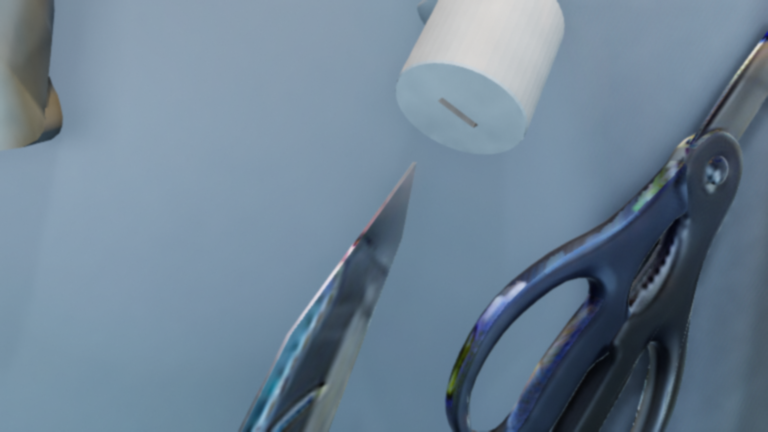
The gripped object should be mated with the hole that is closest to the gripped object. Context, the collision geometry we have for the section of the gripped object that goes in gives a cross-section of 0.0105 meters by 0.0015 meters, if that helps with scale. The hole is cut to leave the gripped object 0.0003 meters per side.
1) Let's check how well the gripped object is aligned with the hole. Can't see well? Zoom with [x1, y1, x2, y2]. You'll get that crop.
[190, 60, 510, 380]
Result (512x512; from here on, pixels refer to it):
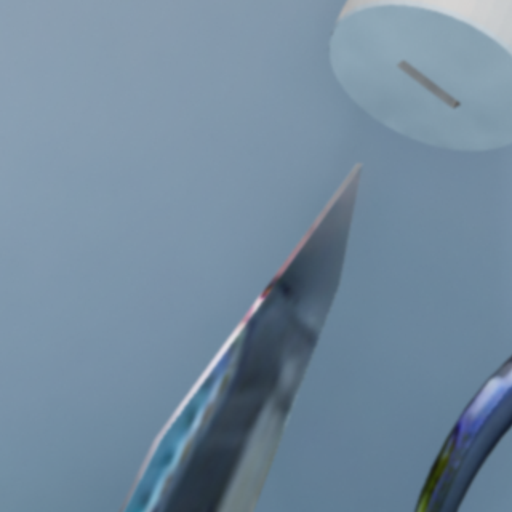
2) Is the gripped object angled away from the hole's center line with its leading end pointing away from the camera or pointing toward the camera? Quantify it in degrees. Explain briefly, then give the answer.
Leading end at (359, 163)
30 mm back along its center line: (272, 358)
If it were straight, that would be at (270, 353)
The difference has a component of 4.0 px away from the camera
At about 1.75 px/mm, that's 4.0 / 1.75 = 2.3 mm
Its back end leans asin(2.3 / 30) = 4° that way, so its leading end points toward the camera
Final answer: toward, 4°
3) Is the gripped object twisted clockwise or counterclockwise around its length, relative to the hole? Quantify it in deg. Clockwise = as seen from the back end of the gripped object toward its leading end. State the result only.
clockwise, 13°
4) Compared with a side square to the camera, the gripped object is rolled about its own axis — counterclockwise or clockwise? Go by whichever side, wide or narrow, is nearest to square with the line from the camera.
clockwise
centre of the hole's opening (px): (429, 84)
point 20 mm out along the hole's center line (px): (378, 197)
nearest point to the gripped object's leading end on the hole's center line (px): (388, 174)
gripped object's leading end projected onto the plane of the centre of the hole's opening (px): (401, 75)
